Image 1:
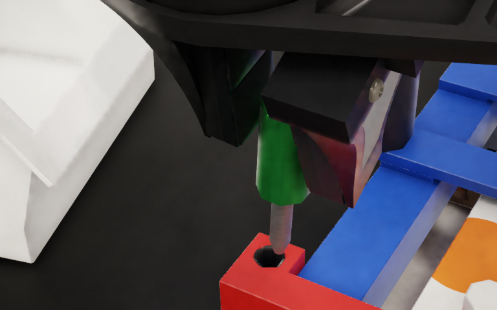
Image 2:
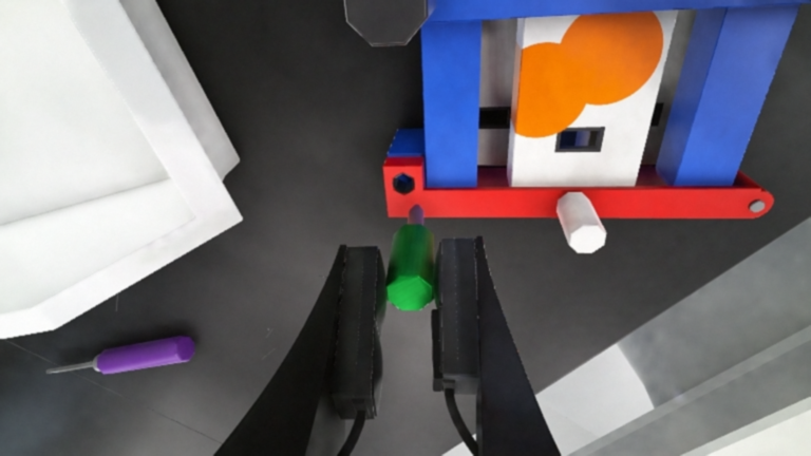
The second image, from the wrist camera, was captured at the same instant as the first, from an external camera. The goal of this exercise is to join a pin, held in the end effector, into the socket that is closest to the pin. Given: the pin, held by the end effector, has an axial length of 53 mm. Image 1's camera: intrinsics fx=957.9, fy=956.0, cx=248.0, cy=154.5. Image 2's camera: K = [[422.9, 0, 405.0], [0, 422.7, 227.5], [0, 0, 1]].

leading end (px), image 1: [278, 251]
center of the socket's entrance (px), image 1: [269, 256]
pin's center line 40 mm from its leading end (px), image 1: [286, 143]
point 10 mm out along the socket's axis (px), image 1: [269, 231]
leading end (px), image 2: [416, 207]
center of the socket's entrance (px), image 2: [403, 183]
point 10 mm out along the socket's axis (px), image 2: [400, 194]
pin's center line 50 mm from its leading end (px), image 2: [409, 287]
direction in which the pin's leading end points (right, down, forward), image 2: [0.06, -0.53, 0.85]
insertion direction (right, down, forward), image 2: [0.12, -0.52, 0.84]
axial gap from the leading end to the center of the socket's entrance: 9.7 mm
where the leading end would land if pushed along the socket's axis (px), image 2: [419, 195]
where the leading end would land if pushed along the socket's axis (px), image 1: [278, 275]

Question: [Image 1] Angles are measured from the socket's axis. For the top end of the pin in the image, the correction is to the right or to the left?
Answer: left

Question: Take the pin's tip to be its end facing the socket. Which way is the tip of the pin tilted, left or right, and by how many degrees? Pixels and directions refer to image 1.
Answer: Left, 3 degrees

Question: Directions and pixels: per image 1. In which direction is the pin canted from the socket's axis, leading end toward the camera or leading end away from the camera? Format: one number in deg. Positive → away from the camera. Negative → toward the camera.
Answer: 2

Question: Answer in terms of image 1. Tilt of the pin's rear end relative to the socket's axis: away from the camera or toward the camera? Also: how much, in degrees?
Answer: toward, 2 degrees

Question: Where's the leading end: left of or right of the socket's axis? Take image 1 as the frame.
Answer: right

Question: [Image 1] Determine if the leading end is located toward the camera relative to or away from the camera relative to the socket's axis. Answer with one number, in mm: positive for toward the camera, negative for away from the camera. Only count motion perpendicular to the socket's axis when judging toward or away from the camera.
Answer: 8.0

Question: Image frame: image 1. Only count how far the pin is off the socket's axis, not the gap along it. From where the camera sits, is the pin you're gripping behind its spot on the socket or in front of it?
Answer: In front

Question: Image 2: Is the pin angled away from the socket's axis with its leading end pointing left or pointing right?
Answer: left

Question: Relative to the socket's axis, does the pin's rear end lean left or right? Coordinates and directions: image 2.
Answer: right
